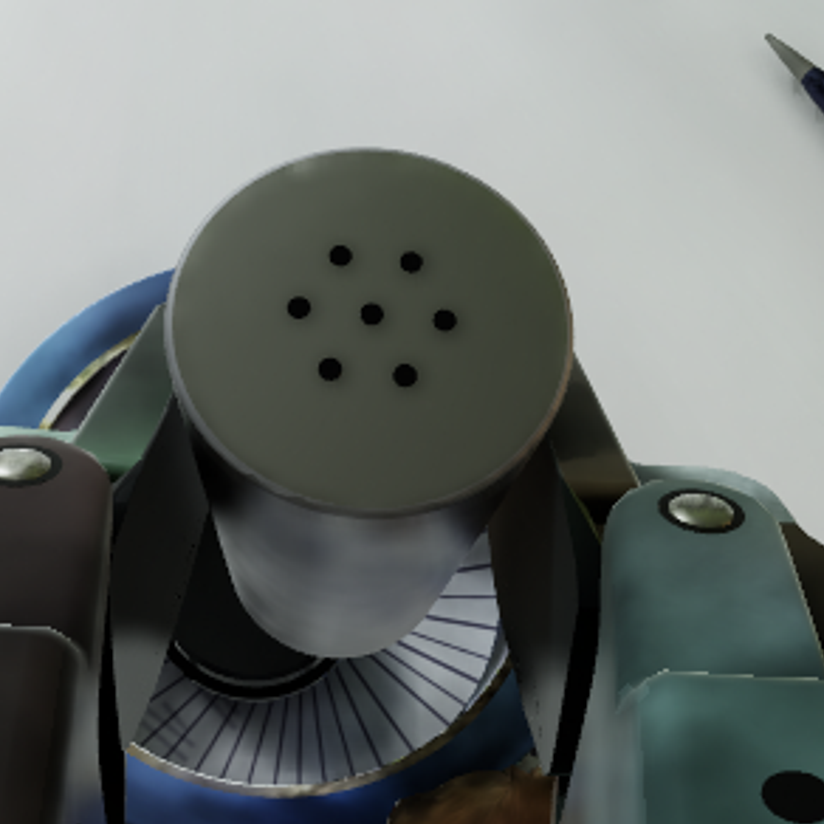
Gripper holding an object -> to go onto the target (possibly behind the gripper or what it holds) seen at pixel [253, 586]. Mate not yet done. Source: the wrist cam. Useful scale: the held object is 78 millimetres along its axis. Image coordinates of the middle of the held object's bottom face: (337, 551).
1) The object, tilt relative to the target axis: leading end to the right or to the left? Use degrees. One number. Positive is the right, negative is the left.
1.2
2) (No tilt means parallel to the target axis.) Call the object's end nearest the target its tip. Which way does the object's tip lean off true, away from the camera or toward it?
Away
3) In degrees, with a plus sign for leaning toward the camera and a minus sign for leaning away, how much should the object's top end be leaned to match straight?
-4.9°
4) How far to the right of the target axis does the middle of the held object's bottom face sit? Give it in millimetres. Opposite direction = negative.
12.1
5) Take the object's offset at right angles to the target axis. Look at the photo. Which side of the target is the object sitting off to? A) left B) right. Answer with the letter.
B
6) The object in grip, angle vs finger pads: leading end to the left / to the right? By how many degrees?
1.0 deg left
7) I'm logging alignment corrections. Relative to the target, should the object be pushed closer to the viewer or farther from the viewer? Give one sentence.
It should be pushed closer to the viewer.
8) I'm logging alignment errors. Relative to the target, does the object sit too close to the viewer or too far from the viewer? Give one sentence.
It sits too far from the viewer.
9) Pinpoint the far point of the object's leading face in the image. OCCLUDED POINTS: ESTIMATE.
(343, 449)
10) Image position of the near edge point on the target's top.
(246, 680)
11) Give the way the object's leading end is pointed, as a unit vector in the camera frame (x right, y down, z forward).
[-0.07, 0.53, 0.84]
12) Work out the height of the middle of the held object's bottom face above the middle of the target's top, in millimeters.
12.6
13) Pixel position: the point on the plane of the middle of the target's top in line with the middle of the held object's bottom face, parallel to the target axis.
(333, 575)
